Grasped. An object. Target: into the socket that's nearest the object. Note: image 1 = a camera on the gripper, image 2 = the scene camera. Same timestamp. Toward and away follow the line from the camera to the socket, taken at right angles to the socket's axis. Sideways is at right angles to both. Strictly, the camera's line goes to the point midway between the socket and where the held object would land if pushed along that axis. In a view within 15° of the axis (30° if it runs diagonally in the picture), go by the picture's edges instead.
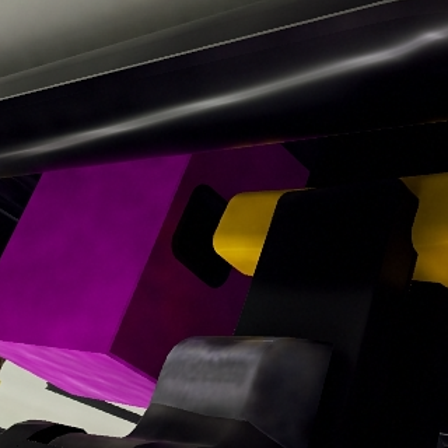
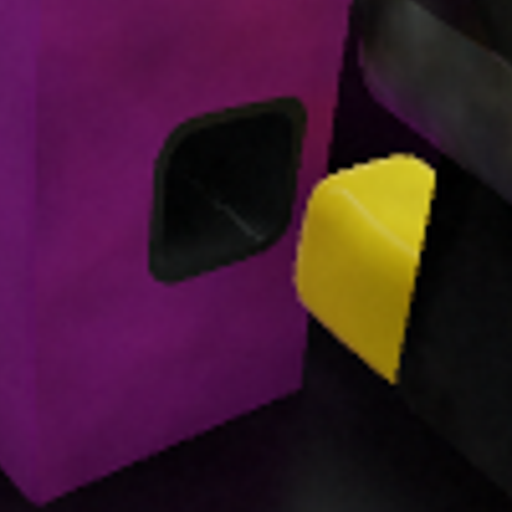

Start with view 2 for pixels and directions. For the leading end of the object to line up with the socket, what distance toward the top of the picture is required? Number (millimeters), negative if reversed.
-4.1
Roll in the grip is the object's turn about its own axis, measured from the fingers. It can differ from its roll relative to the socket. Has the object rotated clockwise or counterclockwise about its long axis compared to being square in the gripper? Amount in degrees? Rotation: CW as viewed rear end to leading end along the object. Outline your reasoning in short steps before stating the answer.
Across its leading end, its midline runs from [329, 266] to [347, 156]
Square in the fingers, that would run from [330, 265] to [346, 157]
So it's rolled about 2° clockwise
=> Clockwise, 2°
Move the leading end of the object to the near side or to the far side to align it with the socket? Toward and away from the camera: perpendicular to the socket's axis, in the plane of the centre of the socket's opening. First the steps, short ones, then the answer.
View 2: leading end at [337, 212], socket at [227, 189]
View 1: leading end at [232, 236], socket at [209, 236]
Let g be the gap along the axis, d the offset away from view 2's camera, and s the offset downward in view 2
s ≈ -4.1 mm
In view 2 it looks 7.9 mm out along the axis: 0.75 g + 0.67 d + 0.01 s = 7.9
In view 1 it looks 0.1 mm across the axis (down is positive): -0.97 d - 0.26 s = 0.1
Solving: g = 9.7 mm, d = 1.0 mm
=> Near side
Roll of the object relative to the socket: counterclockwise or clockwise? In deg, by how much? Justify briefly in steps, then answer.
Across its leading end, its midline runs from [329, 266] to [347, 156]
Matched to the socket, that would run from [330, 265] to [345, 157]
So it's rolled about 2° clockwise
=> Clockwise, 2°
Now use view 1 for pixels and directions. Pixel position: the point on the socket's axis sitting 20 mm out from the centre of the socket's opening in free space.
[295, 233]
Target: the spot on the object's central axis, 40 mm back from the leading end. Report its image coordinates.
[445, 228]
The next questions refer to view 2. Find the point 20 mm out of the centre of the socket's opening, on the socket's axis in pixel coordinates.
[382, 316]
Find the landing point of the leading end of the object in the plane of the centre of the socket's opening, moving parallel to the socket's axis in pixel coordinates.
[264, 154]
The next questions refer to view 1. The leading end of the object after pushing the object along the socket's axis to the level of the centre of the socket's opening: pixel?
[192, 237]
